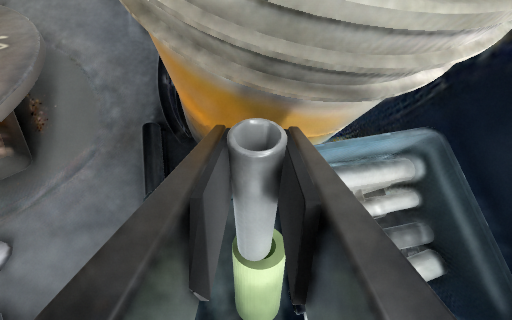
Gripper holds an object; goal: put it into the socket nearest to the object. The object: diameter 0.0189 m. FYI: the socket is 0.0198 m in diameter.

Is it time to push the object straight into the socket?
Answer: No. Tilt the object's rear end 15° away from the camera, pivoting on its leading end. Move the object 2.9 mm right and 4.0 mm away from the camera. Then push it straight in.
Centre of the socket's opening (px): [259, 244]
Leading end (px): [254, 244]
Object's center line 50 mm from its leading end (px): [255, 192]
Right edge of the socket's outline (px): [276, 245]
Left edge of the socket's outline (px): [242, 244]
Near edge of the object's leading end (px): [253, 261]
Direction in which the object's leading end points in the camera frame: [-0.02, 0.69, 0.72]
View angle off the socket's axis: 38°
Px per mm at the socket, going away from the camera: 1.4
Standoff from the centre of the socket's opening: 5.2 mm
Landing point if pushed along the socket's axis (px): [254, 250]
